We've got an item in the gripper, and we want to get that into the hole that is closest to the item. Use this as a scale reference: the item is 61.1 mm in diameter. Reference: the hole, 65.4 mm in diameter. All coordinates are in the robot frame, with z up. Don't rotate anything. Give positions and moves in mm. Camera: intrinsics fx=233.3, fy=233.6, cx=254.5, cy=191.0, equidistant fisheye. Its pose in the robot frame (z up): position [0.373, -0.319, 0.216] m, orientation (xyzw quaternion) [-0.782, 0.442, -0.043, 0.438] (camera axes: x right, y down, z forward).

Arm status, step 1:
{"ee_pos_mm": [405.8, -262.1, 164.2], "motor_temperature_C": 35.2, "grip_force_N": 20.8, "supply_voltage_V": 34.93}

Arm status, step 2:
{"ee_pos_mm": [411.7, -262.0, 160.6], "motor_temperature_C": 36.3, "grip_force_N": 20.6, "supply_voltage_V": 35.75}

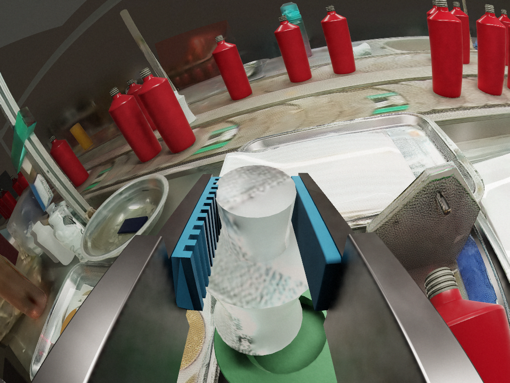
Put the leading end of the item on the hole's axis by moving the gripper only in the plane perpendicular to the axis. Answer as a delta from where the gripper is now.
[0.2, -15.0, 0.0]

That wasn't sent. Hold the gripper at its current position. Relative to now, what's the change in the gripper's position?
[0.0, 0.0, 0.0]

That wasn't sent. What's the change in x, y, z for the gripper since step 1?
[5.9, 0.1, -3.6]
